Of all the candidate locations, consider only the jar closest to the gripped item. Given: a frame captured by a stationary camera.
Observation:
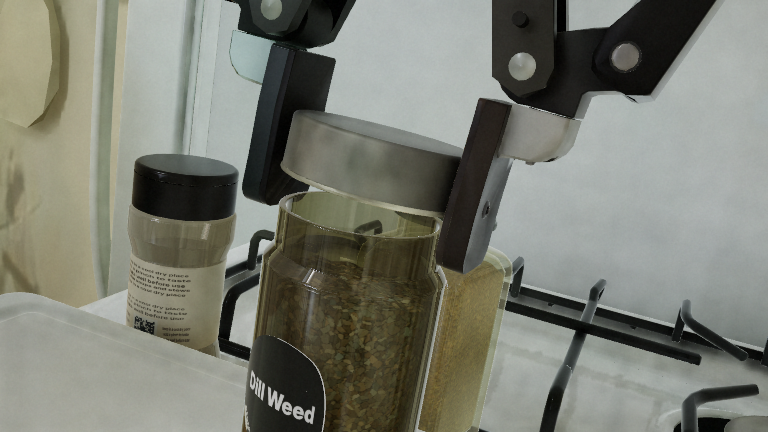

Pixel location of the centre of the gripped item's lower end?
(374, 188)

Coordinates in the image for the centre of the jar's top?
(363, 212)

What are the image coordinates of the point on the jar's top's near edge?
(359, 235)

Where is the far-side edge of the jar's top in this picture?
(366, 194)

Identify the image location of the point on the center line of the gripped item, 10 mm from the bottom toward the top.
(384, 147)

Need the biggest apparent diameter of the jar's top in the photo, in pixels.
170

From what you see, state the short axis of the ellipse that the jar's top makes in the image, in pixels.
42

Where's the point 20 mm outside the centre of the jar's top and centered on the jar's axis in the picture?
(376, 127)

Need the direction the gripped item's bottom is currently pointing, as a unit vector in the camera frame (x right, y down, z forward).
[-0.25, 0.95, 0.19]

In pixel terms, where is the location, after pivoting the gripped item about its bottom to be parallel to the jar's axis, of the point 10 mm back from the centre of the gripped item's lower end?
(381, 147)

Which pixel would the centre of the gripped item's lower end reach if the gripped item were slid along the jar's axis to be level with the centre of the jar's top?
(371, 209)

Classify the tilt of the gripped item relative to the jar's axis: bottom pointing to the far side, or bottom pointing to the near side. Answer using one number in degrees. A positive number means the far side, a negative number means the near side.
-3.0

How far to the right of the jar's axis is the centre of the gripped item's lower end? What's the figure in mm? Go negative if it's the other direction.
+2

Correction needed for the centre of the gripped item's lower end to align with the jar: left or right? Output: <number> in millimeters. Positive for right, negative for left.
-2

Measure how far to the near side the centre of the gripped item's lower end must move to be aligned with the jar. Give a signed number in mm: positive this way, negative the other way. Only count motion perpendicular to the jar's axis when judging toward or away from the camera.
+4
